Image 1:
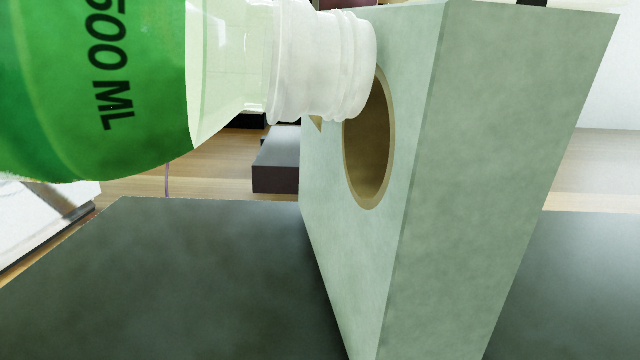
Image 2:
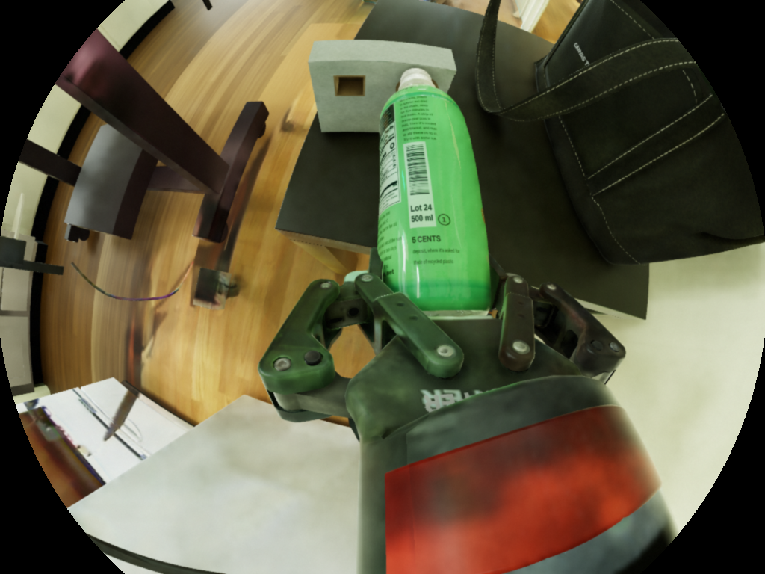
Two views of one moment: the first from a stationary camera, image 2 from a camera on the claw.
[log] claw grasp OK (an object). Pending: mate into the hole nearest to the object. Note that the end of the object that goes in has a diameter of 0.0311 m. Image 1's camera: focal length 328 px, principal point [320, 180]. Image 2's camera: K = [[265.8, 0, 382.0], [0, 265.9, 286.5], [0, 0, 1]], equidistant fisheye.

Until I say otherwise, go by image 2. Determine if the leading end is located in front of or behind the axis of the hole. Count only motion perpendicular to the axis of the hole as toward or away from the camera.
in front

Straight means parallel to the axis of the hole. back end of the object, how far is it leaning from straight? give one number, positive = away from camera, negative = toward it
-5°

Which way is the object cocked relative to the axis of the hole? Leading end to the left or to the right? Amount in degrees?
left, 1°
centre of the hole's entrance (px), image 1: [362, 137]
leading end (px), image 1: [357, 71]
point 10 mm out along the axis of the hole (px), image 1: [328, 137]
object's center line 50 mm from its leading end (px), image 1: [155, 44]
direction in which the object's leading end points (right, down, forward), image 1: [0.96, 0.04, 0.26]
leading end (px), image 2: [415, 78]
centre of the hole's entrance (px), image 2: [417, 89]
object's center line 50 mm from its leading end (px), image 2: [419, 113]
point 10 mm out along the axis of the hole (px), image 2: [417, 96]
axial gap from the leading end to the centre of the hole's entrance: 1.8 mm
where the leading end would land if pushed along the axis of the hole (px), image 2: [415, 77]
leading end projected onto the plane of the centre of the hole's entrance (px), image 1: [363, 71]

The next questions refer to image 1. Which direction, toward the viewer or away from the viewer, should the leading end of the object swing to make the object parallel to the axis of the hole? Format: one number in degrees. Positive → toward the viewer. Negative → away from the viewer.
1

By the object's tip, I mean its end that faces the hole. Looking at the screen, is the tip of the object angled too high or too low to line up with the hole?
Too low

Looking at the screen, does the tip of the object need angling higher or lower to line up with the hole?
Higher
